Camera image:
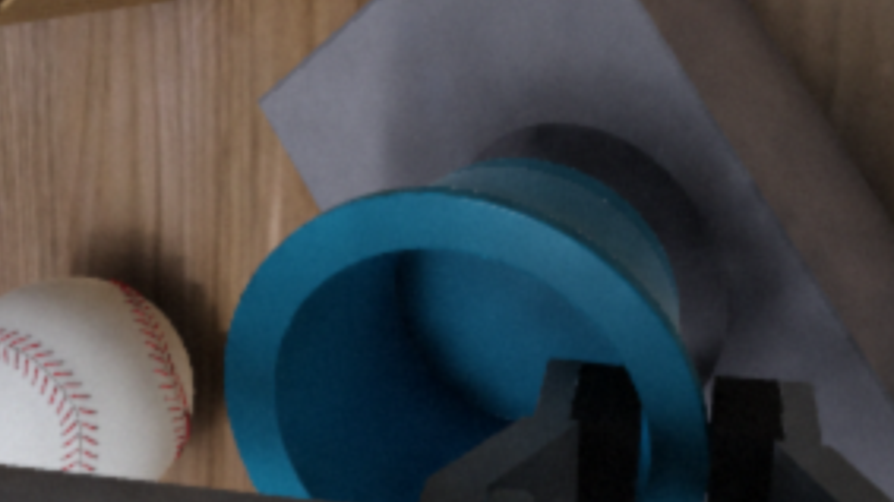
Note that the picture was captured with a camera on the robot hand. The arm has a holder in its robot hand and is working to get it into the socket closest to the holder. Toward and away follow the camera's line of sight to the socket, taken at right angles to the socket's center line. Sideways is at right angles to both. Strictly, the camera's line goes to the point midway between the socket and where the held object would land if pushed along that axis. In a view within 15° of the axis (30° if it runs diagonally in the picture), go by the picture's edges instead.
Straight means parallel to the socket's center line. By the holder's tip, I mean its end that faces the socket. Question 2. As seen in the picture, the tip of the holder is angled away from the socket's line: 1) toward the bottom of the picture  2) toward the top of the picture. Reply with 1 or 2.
2

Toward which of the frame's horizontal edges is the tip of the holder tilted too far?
Toward the top edge

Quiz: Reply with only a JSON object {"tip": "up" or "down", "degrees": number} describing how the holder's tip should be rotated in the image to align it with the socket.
{"tip": "down", "degrees": 14}

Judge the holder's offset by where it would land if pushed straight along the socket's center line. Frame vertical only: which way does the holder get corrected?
Toward the bottom

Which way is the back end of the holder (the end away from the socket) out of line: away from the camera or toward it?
Toward it

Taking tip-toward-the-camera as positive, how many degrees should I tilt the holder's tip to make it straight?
8 degrees

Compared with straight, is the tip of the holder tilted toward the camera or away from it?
The tip is tilted 8° away from the camera.

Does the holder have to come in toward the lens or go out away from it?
out

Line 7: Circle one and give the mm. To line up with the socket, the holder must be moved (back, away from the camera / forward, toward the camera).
Back, away from the camera, 5.3 mm

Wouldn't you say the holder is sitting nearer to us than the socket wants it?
Yes
